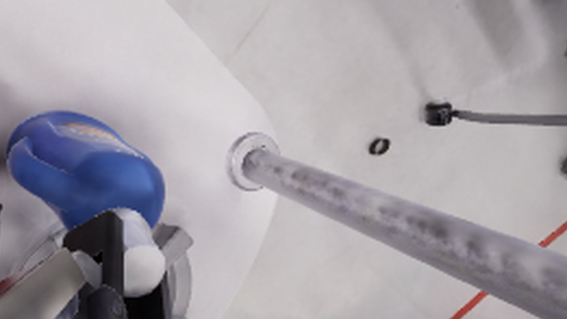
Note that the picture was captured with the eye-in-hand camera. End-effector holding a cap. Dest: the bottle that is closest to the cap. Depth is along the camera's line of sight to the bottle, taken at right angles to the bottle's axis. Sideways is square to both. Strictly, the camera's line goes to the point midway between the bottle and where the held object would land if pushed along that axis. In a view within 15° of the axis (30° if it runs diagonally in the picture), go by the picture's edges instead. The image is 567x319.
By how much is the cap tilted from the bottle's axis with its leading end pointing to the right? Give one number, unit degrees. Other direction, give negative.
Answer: 1
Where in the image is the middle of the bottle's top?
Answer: (126, 212)
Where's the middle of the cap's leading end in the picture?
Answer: (115, 239)
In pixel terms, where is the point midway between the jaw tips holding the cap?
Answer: (116, 249)
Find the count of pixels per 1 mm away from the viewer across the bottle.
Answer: 2.1
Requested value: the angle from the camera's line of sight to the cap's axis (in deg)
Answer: 34
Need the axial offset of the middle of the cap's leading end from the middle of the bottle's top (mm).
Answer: 14.4
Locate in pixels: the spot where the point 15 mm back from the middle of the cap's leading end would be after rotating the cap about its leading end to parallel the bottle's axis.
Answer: (130, 257)
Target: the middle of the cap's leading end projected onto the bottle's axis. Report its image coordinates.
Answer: (140, 226)
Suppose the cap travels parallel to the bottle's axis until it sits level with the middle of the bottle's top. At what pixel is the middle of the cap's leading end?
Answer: (103, 224)
